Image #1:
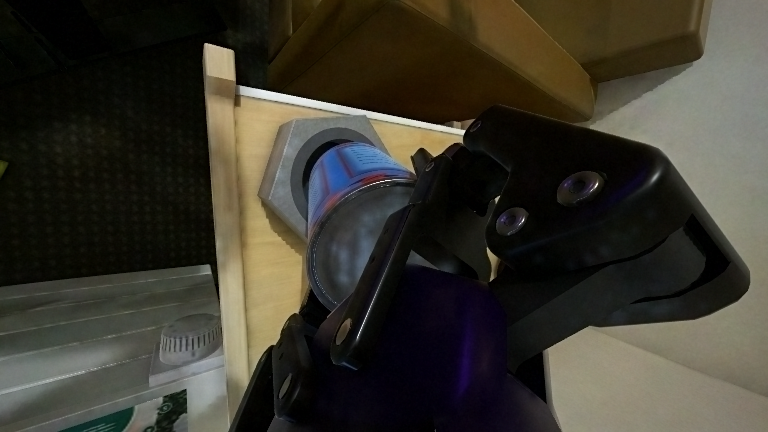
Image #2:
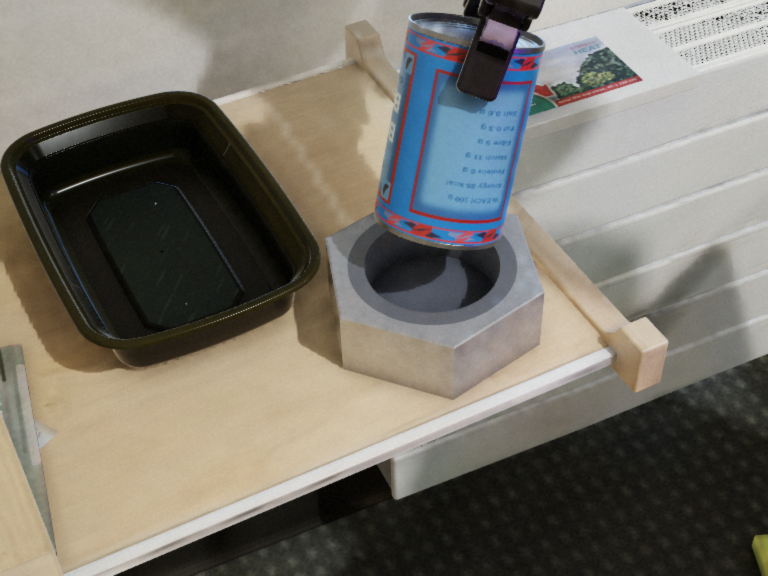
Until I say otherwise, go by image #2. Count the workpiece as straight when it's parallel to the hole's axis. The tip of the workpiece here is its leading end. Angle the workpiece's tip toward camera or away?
away

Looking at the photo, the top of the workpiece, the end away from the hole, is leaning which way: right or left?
right

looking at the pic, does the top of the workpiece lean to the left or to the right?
right

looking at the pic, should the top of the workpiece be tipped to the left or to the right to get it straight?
left

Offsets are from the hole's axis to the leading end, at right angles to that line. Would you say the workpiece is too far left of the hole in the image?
No

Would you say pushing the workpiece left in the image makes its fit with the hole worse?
No

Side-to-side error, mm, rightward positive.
2.7 mm

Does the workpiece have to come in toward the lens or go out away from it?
in

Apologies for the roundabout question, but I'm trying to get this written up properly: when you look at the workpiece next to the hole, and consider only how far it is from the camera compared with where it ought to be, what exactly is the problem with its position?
It's too far from the camera
